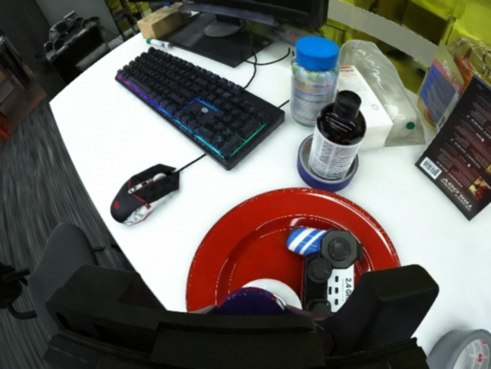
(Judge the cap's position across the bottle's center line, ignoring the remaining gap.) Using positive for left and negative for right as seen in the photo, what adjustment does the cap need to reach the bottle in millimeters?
-9 mm
